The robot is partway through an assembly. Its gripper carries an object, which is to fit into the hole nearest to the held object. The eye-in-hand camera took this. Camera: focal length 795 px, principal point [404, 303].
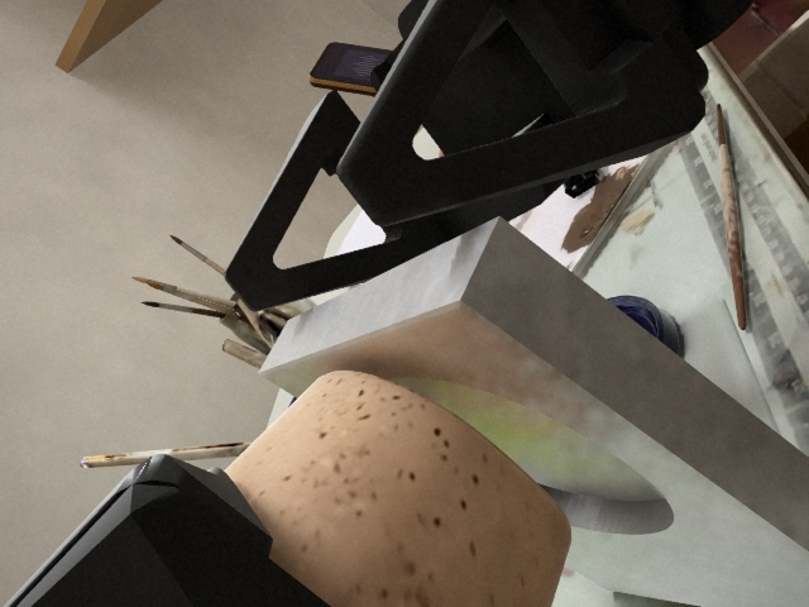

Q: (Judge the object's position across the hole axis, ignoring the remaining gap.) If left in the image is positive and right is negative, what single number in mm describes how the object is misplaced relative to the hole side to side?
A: +16.9 mm

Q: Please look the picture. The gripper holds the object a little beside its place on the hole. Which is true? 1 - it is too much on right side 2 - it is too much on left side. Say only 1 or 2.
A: 2

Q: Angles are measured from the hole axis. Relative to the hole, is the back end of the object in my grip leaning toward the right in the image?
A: No

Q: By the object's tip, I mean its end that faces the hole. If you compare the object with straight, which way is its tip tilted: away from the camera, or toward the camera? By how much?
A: Away from the camera, 2 degrees

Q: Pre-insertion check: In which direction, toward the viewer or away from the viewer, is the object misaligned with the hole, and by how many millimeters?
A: Toward the viewer, 1.7 mm

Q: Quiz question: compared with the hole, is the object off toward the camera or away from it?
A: Toward it
